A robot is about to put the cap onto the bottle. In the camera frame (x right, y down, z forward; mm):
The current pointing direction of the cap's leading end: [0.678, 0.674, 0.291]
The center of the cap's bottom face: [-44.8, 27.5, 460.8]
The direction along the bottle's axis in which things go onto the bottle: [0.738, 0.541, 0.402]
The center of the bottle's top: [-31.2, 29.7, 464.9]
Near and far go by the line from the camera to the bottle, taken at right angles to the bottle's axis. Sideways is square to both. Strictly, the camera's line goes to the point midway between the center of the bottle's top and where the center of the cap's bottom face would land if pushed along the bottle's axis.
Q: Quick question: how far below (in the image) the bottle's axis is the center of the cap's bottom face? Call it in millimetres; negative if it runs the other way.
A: 6.1
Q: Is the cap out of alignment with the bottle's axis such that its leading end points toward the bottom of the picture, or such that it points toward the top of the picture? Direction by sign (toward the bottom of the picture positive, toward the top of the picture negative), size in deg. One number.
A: 9
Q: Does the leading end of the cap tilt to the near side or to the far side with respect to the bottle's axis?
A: near side
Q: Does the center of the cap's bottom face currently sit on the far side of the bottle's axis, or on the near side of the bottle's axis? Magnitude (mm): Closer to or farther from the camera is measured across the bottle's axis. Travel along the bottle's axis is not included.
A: far side, 1.9 mm
